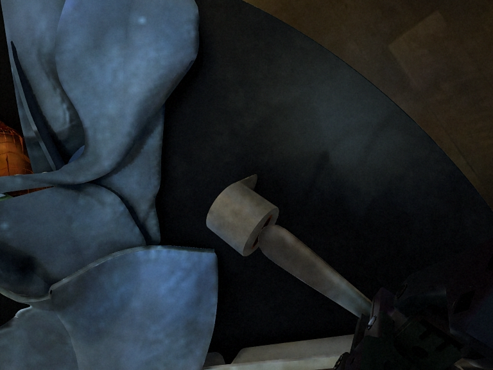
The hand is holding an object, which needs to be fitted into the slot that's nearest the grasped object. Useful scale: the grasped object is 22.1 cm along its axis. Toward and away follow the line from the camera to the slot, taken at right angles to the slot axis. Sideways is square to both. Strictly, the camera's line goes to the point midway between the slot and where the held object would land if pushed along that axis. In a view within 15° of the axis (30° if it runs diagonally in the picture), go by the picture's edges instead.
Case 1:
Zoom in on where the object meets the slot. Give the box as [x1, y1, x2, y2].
[230, 140, 390, 300]
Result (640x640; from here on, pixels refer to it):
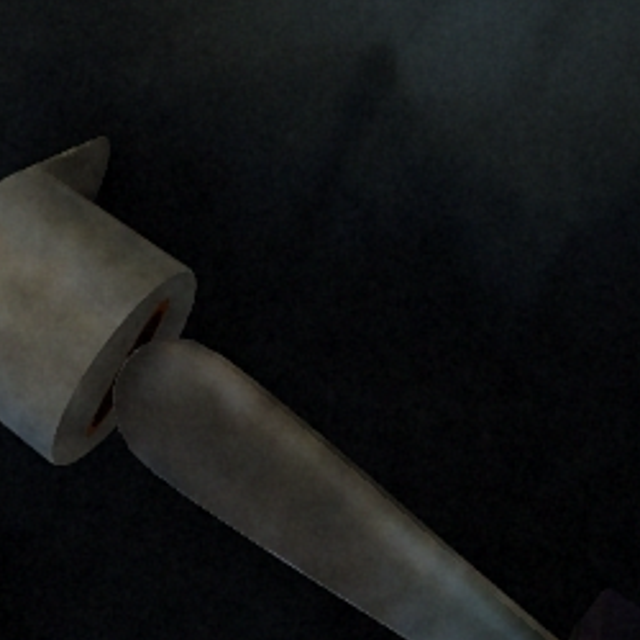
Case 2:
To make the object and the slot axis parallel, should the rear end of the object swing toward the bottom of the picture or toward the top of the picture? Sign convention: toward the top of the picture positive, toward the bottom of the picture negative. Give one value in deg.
0
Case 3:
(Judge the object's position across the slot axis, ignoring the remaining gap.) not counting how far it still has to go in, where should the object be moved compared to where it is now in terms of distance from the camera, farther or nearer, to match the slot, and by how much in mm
farther, 5.2 mm
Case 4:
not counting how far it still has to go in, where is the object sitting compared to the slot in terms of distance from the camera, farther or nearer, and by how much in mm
nearer, 5.2 mm
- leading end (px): (122,366)
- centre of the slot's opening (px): (127,369)
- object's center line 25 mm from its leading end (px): (258,468)
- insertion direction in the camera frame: [-0.76, -0.52, 0.39]
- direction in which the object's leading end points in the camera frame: [-0.76, -0.52, 0.40]
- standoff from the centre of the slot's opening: 0.5 mm
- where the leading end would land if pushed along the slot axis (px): (119,364)
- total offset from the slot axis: 5.2 mm
